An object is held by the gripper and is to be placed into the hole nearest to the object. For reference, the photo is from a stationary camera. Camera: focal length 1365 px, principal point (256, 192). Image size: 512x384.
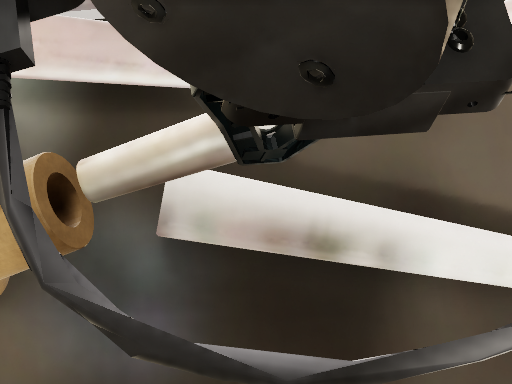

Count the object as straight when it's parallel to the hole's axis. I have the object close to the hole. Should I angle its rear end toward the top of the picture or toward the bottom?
Top

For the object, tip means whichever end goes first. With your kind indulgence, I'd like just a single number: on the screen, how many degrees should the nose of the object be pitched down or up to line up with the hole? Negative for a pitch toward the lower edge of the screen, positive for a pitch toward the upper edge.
-4°

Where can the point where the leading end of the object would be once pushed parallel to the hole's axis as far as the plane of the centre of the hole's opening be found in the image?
(66, 189)

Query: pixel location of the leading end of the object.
(85, 182)

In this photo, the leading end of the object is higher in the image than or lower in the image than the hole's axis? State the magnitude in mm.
Higher, 2.4 mm

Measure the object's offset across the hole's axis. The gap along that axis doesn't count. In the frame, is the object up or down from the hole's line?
It's up from the line in the frame.

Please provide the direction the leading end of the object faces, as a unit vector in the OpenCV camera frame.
[-0.94, 0.31, 0.17]

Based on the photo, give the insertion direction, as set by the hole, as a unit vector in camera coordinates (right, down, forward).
[-0.87, 0.33, 0.38]

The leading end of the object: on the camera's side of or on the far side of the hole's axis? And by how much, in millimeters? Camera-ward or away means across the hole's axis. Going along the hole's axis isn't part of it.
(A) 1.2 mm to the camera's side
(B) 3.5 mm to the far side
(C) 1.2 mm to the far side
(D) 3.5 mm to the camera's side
B

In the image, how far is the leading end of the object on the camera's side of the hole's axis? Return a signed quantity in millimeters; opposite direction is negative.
-3.5

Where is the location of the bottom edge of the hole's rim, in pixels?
(75, 226)

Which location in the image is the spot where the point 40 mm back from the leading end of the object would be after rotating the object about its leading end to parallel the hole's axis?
(201, 134)

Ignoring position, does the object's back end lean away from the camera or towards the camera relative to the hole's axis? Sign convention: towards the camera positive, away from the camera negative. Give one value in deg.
-12

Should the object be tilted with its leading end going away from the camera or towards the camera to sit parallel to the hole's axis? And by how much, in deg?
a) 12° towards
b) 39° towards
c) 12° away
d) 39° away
c

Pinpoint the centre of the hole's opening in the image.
(64, 199)

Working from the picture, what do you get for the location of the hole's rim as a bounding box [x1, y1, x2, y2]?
[46, 172, 81, 227]

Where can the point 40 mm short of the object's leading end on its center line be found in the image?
(212, 139)

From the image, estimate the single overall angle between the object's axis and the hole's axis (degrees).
13°

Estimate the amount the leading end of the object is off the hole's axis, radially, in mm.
4.3 mm
